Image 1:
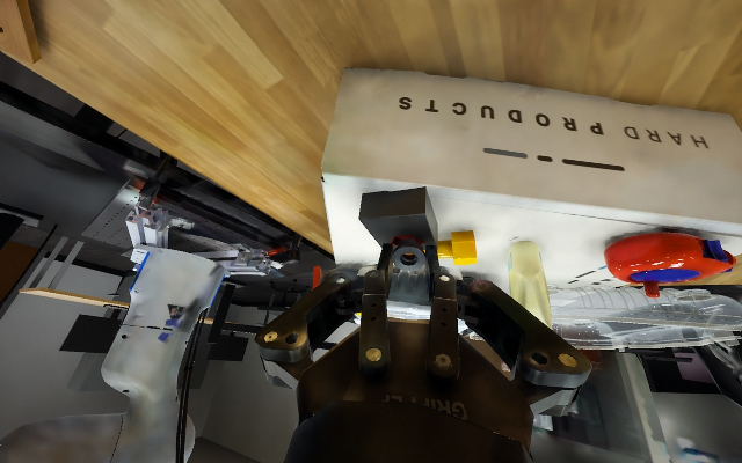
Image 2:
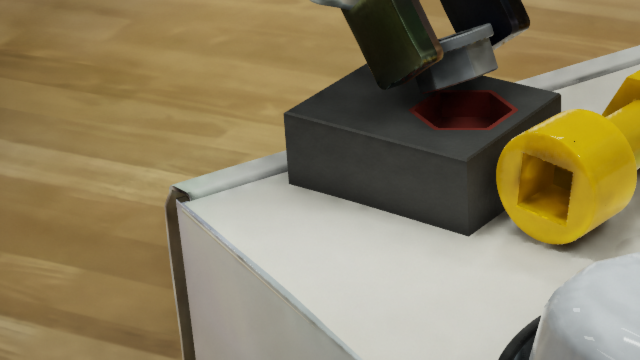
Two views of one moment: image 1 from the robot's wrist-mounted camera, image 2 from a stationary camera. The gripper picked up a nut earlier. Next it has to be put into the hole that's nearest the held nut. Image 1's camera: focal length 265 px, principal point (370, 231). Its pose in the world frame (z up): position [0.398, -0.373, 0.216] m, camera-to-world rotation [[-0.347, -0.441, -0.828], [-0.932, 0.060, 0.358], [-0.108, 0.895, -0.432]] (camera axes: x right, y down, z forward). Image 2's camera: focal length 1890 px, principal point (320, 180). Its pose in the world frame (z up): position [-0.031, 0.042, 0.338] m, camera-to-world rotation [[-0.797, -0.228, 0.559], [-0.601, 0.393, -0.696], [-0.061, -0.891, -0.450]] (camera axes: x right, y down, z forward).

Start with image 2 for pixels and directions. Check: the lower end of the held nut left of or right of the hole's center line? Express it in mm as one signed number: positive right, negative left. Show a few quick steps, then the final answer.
Leading end at (459, 81), hole at (463, 109)
Gap along the axis ≈ 6.3 mm
Pushed straight in, it lands at (460, 104)
Its miss has a component of 2.6 px left
Scale that way ≈ 3.89 px/mm
Offset = 2.6 / 3.89 = 0.7 mm
Answer: -0.7
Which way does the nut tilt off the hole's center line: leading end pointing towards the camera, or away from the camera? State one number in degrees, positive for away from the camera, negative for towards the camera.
-21
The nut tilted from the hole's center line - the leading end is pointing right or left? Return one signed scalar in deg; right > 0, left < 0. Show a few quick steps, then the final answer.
Leading end at (459, 81)
10 mm back along its center line: (447, 44)
If it were straight, that would be at (458, 45)
The difference has a component of 11.2 px left
At about 3.92 px/mm, that's 11.2 / 3.92 = 2.9 mm
Its tail end leans asin(2.9 / 10) = 17° that way, so its leading end points right
Answer: 17
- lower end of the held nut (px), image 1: (408, 248)
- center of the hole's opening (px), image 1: (406, 242)
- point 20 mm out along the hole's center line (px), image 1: (405, 267)
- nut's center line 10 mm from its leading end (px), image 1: (408, 257)
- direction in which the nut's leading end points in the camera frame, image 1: [0.13, -0.60, 0.79]
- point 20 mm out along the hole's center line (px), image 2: (460, 37)
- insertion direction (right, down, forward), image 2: [0.06, 0.89, 0.45]
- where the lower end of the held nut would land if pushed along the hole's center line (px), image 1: (409, 240)
